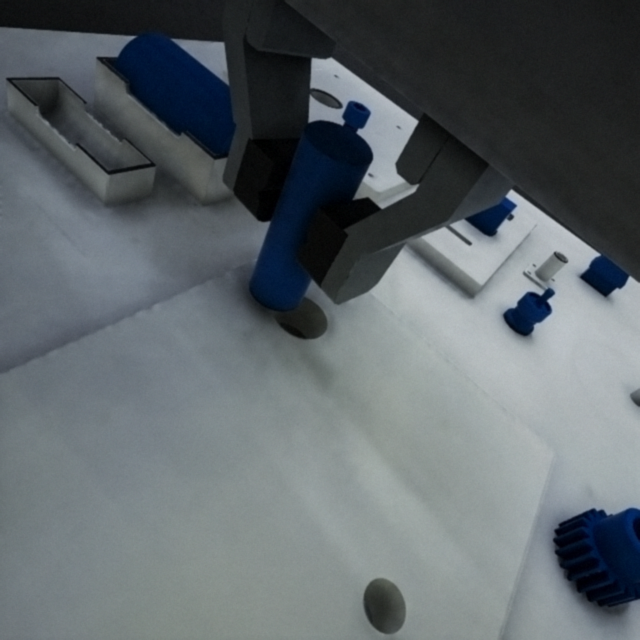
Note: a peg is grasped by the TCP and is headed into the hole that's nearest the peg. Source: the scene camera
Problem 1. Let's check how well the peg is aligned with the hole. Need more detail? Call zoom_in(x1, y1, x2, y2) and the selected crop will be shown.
zoom_in(170, 120, 460, 410)
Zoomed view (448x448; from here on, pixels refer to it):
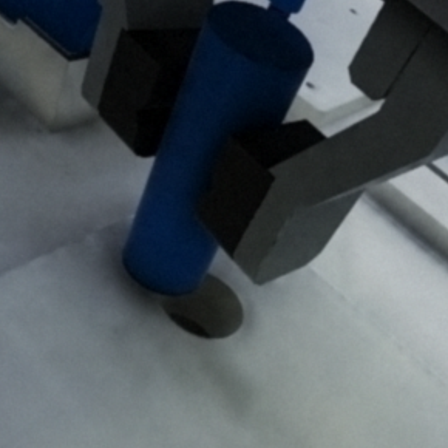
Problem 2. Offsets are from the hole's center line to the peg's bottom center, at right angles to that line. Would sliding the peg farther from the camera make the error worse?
Yes
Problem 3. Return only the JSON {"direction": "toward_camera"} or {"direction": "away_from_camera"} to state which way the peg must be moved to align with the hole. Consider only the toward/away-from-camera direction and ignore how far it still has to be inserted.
{"direction": "toward_camera"}
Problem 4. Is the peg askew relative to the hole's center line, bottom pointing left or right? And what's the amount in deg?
1° right
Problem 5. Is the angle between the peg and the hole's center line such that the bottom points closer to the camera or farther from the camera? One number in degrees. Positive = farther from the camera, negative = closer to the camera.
4
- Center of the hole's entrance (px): (201, 302)
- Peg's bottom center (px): (163, 264)
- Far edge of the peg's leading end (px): (177, 239)
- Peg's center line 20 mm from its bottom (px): (196, 185)
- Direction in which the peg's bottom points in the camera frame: [-0.35, 0.61, 0.71]
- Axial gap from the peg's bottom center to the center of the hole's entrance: 1.3 mm
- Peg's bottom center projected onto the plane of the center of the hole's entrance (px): (160, 269)
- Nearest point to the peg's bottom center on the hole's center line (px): (204, 297)
